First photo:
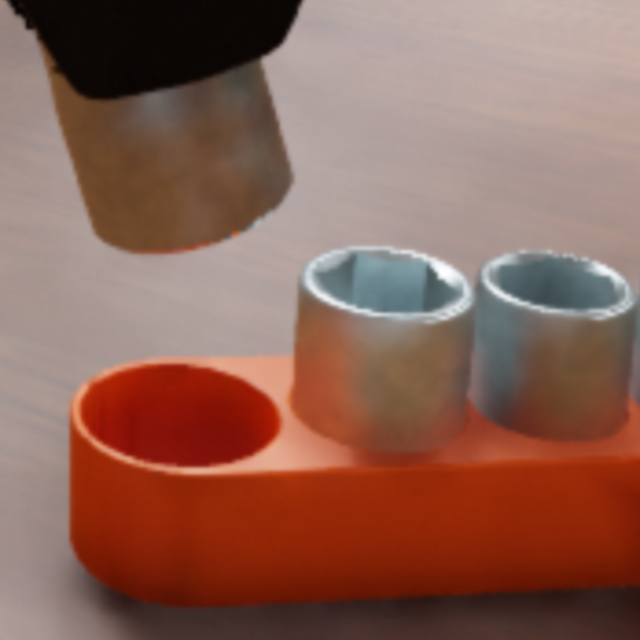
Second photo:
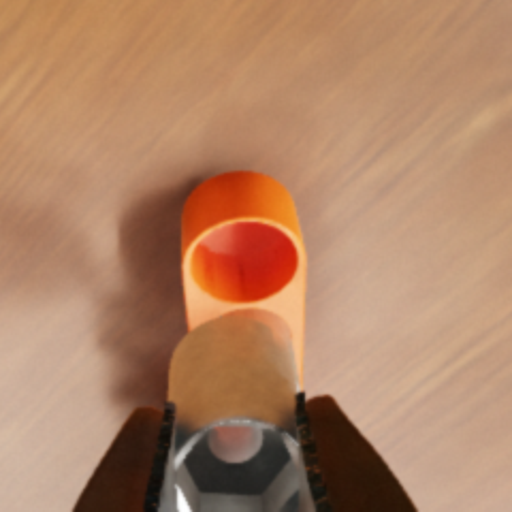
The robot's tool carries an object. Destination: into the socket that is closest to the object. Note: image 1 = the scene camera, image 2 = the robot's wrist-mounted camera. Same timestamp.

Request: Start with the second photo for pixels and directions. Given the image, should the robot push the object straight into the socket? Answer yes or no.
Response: No. Swing the object's rear end 17.7° away from the camera, pivoting on its leading end. Move the object 3.2 mm right. Then guide it straight in.
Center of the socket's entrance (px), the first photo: [179, 412]
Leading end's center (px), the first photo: [193, 203]
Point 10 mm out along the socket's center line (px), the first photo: [183, 297]
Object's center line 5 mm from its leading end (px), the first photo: [175, 145]
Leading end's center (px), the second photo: [231, 370]
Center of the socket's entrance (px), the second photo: [244, 263]
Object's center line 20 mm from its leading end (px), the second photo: [239, 478]
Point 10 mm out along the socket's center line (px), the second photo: [249, 314]
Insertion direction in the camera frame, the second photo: [-0.08, -0.49, 0.87]
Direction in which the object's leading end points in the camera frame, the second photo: [-0.06, -0.20, 0.98]
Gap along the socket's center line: 19.3 mm
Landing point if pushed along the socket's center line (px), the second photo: [222, 264]
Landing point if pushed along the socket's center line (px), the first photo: [184, 433]
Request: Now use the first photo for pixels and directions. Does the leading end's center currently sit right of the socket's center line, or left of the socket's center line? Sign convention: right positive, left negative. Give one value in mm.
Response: +0.5
